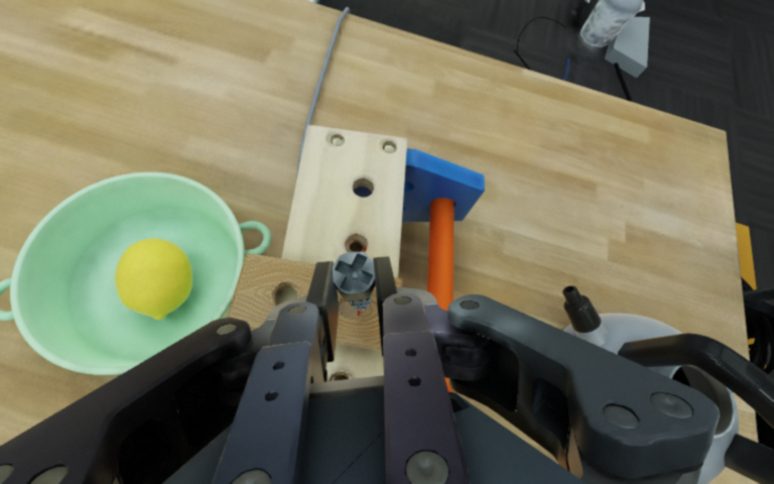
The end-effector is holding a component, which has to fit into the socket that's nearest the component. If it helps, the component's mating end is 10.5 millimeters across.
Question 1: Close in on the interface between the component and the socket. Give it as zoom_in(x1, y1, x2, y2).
zoom_in(290, 250, 400, 360)
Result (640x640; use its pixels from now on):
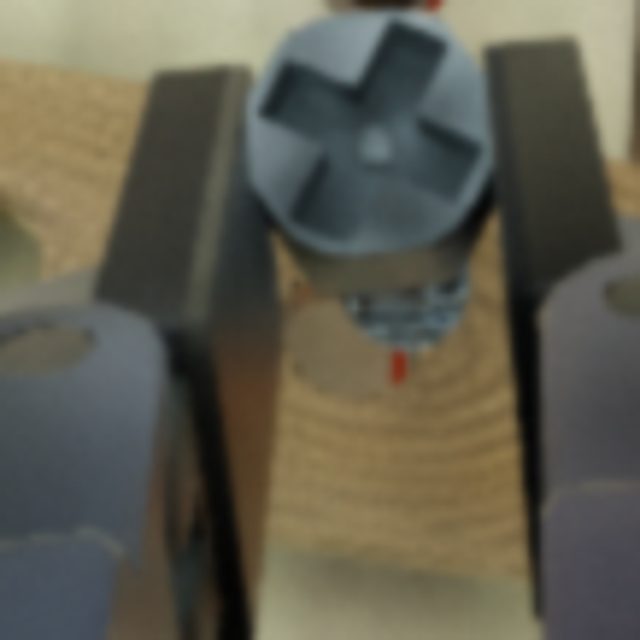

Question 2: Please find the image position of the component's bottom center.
[410, 305]

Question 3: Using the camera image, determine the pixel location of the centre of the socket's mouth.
[355, 325]

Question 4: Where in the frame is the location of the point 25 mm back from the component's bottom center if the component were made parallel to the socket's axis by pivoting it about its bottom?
[427, 236]

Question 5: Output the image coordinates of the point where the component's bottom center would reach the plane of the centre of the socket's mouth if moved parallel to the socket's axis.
[405, 330]

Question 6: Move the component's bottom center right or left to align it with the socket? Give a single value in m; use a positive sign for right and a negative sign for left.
-0.0046

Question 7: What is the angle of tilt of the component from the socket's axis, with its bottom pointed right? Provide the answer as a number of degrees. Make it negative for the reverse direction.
6

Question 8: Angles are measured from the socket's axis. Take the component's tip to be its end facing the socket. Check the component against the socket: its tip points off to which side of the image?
Right
